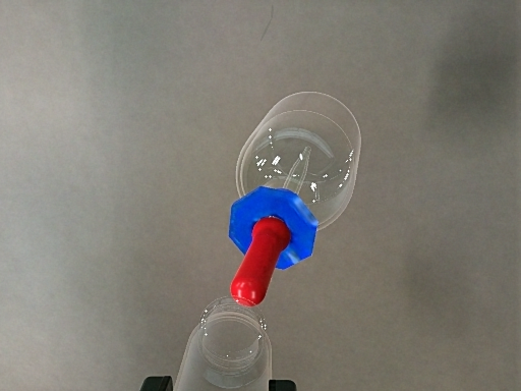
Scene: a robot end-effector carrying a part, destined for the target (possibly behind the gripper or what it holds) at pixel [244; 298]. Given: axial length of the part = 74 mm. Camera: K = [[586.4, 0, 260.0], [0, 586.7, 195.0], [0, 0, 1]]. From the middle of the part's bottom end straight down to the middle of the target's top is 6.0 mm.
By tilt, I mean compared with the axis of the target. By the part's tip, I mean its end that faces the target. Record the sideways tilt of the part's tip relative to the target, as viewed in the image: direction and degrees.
Left, 6°

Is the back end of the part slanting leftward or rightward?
It slants rightward.

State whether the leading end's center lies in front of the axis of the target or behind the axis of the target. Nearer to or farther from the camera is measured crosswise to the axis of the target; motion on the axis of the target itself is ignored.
Behind

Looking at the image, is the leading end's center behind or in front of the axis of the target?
Behind

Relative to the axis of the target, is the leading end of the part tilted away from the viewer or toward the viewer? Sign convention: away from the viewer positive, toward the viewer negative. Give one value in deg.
20

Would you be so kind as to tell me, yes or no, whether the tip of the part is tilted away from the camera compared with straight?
Yes

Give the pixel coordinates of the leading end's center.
x=232, y=326

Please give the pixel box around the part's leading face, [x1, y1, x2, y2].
[199, 294, 266, 357]

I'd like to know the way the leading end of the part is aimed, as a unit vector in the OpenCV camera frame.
[0.02, -0.21, 0.98]

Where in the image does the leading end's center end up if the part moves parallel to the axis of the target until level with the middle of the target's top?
x=237, y=315
